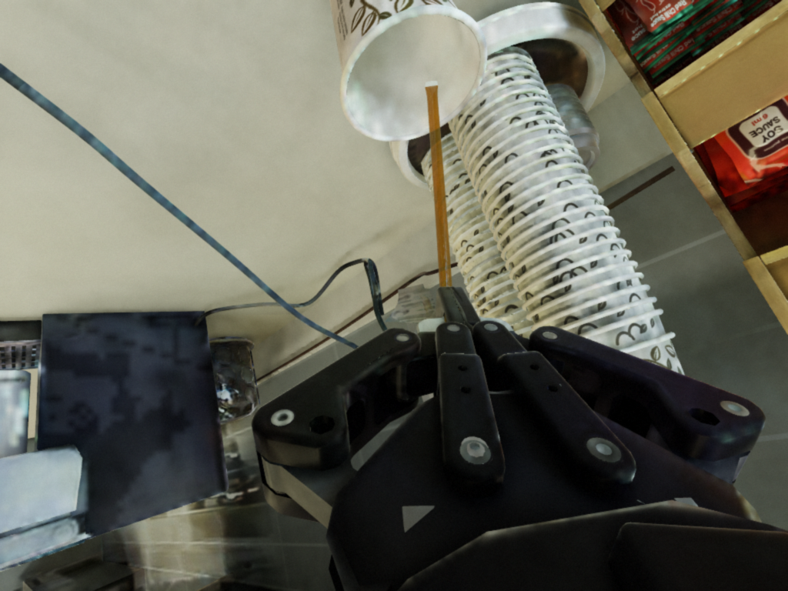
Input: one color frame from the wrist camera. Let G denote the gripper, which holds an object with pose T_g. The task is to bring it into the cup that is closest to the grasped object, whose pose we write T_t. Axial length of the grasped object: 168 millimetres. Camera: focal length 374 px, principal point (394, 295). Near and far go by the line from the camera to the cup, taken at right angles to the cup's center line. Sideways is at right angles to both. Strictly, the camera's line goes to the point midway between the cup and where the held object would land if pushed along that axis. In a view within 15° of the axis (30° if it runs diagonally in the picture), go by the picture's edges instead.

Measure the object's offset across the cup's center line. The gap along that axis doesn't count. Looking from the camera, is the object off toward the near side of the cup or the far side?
Near side
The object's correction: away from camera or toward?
Away from the camera.
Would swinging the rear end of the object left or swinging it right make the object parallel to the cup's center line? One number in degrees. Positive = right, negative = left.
+14
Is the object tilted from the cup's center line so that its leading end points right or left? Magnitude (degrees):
right, 14 degrees
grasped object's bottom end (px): (431, 80)
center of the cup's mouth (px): (414, 87)
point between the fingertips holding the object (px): (448, 305)
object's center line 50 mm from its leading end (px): (436, 154)
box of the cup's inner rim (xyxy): [346, 15, 482, 138]
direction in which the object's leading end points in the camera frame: [-0.03, -0.96, 0.28]
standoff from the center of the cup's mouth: 3.8 mm
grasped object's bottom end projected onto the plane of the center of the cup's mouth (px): (429, 76)
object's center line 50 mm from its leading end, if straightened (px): (459, 150)
